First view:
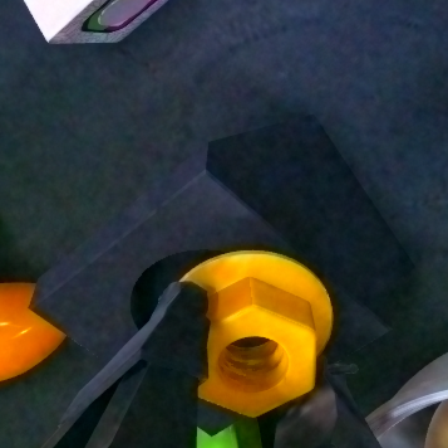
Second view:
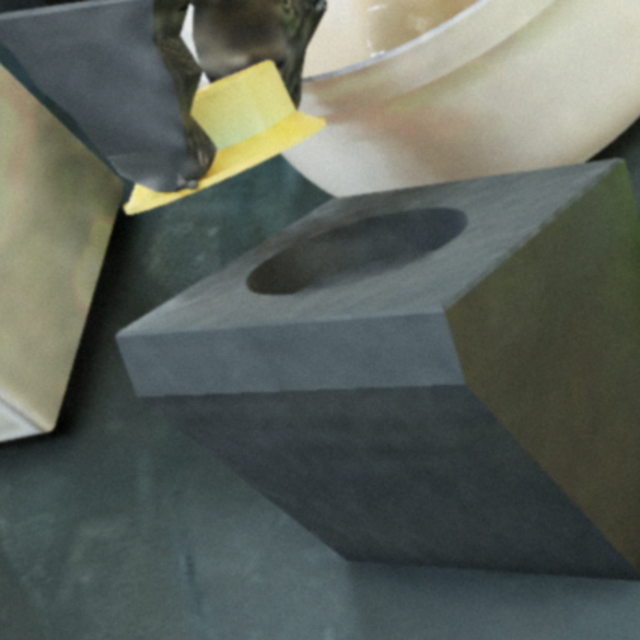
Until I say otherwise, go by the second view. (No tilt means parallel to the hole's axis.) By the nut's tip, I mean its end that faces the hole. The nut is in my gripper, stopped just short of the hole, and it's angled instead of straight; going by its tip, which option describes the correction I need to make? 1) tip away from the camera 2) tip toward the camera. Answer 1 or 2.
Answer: 1

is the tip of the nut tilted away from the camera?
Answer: no

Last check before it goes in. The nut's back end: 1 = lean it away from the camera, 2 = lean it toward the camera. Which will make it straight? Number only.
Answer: 2

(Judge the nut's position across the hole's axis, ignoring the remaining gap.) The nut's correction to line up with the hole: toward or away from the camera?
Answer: Toward

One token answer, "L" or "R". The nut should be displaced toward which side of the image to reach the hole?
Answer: R

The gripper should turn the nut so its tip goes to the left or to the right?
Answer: So the tip goes to the left.

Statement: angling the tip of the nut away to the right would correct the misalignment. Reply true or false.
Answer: false
